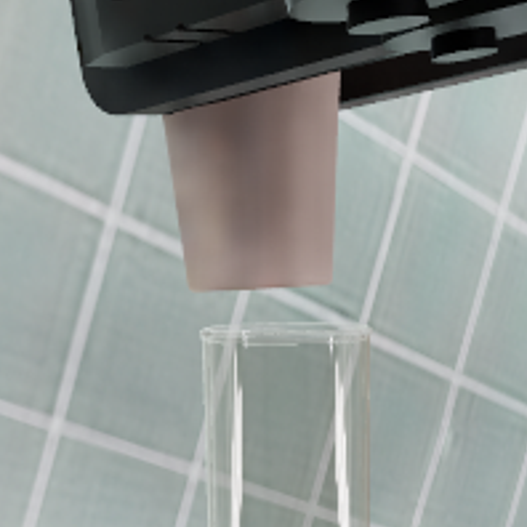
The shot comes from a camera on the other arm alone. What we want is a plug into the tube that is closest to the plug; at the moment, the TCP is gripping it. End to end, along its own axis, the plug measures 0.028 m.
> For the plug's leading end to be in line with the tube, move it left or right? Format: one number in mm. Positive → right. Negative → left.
+2.7
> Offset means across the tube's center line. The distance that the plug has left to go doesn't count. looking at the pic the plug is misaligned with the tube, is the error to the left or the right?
to the left
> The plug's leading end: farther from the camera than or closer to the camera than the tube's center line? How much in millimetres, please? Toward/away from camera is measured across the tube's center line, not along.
Hard to tell from this view: somewhere between 20.0 mm closer and 3.0 mm farther. A closer look or another angle would help.
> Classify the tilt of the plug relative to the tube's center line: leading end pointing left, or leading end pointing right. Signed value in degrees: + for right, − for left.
+2
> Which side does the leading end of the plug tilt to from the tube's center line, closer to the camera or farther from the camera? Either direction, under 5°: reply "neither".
neither
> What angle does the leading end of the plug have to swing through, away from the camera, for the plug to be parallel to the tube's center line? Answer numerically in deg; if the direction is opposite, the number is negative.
+2
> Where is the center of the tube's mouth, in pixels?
(286, 327)
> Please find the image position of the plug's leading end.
(260, 289)
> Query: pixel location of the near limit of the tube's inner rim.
(286, 332)
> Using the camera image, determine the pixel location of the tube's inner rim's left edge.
(211, 328)
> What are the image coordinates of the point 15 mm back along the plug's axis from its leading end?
(252, 140)
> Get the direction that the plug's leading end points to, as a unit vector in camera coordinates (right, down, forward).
[0.06, 0.97, 0.23]
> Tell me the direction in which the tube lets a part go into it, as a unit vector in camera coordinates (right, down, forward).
[0.01, 0.97, 0.25]
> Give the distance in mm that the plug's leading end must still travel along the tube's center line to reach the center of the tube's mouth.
4.5 mm
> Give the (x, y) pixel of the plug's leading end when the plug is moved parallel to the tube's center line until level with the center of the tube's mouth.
(261, 331)
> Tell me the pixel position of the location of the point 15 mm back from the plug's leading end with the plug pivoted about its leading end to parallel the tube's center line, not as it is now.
(258, 140)
